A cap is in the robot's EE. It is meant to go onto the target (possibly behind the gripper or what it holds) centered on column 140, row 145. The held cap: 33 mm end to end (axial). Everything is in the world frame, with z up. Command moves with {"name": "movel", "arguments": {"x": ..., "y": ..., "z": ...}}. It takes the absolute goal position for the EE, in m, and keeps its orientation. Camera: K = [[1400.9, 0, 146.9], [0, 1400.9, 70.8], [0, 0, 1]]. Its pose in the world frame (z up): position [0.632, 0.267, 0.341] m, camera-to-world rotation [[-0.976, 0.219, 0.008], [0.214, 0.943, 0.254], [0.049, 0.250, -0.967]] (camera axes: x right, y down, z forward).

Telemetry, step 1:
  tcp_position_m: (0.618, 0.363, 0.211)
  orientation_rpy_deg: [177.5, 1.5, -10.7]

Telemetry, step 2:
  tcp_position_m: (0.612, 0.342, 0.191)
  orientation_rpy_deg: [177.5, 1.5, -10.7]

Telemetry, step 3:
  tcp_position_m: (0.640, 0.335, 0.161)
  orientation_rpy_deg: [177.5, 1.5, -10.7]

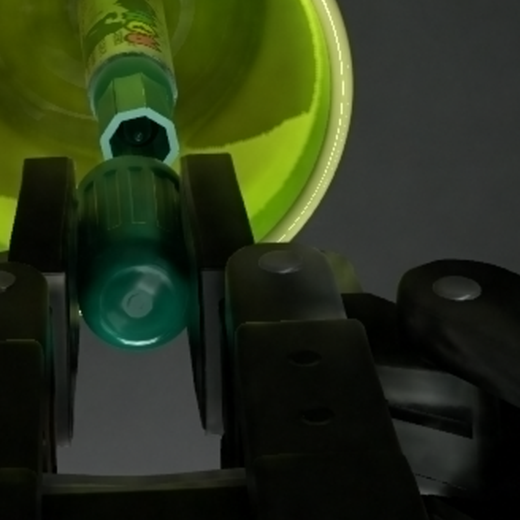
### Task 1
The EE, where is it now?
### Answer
(0.640, 0.335, 0.161)
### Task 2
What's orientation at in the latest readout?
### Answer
[177.5, 1.5, -10.7]
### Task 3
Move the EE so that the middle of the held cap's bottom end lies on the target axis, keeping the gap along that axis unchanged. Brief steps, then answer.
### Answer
Now at (0.640, 0.335, 0.161)
Move by (-0.003, -0.001, 0.000)
x: 0.640 - 0.003 = 0.637
y: 0.335 - 0.001 = 0.334
z: 0.161 + 0.000 = 0.161
=> {"name": "movel", "arguments": {"x": 0.637, "y": 0.334, "z": 0.161}}
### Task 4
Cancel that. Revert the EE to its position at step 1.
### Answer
{"name": "movel", "arguments": {"x": 0.618, "y": 0.363, "z": 0.211}}
